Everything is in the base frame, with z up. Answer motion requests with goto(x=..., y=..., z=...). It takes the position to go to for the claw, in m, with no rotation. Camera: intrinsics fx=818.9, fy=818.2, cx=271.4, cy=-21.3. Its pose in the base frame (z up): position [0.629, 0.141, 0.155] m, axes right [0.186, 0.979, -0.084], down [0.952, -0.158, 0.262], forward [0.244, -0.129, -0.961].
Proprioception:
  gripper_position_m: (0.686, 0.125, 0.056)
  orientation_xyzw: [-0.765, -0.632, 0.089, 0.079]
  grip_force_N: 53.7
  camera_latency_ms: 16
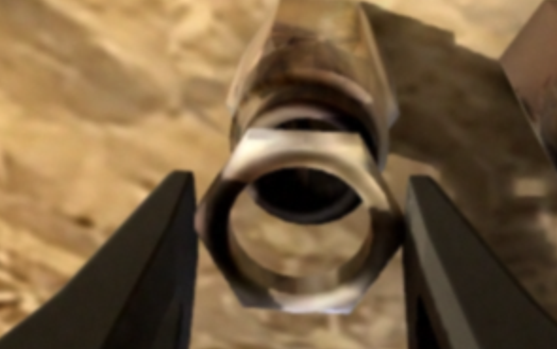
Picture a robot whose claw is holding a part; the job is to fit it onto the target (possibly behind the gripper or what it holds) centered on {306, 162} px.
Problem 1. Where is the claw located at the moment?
(0.686, 0.125, 0.056)
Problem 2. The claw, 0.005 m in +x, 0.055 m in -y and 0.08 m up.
goto(x=0.691, y=0.070, z=0.136)
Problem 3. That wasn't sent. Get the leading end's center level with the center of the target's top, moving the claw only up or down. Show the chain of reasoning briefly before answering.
Now at (0.686, 0.125, 0.056)
Move by (0.000, 0.000, -0.012)
x: 0.686 + 0.000 = 0.686
y: 0.125 + 0.000 = 0.125
z: 0.056 - 0.012 = 0.044
Answer: goto(x=0.686, y=0.125, z=0.044)
